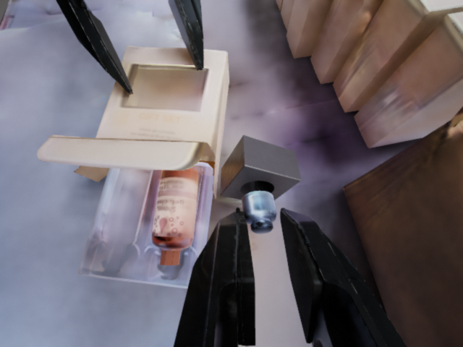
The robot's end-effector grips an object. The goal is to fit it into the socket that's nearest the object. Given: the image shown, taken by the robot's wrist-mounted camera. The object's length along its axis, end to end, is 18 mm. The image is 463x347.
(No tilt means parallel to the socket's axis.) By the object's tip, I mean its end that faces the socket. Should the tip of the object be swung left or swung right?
It should be swung right.
